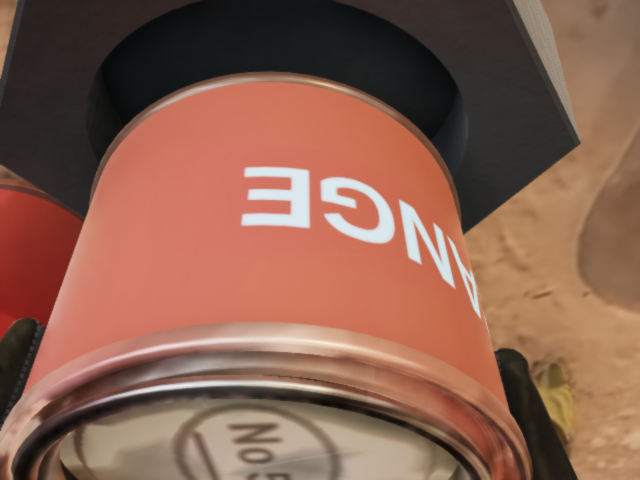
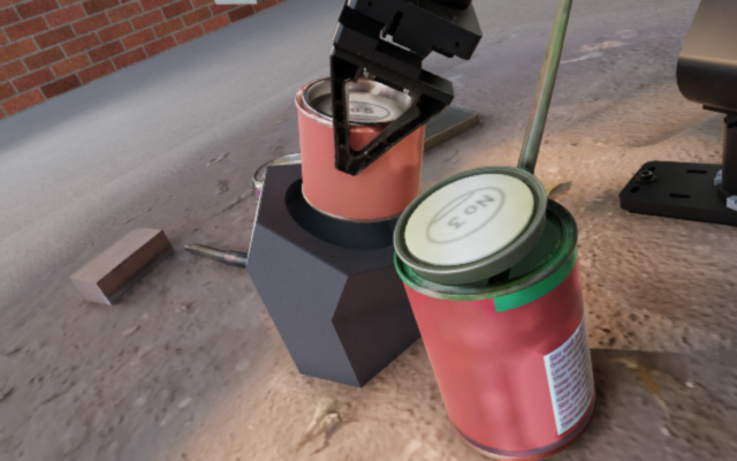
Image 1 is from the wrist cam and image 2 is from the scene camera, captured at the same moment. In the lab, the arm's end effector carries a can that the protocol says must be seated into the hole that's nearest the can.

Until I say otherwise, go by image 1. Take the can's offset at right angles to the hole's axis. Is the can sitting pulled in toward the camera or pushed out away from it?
Pushed out away from the camera, 5.6 mm.

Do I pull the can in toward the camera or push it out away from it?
Pull it in toward the camera, 5.6 mm.

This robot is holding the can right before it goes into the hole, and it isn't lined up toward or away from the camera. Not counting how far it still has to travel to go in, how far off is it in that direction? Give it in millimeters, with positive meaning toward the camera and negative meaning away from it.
-5.6 mm

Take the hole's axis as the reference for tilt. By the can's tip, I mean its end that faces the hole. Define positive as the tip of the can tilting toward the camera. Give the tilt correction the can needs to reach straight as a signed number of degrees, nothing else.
15

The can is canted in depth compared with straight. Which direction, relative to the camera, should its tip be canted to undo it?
Toward the camera

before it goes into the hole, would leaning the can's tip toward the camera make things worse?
no
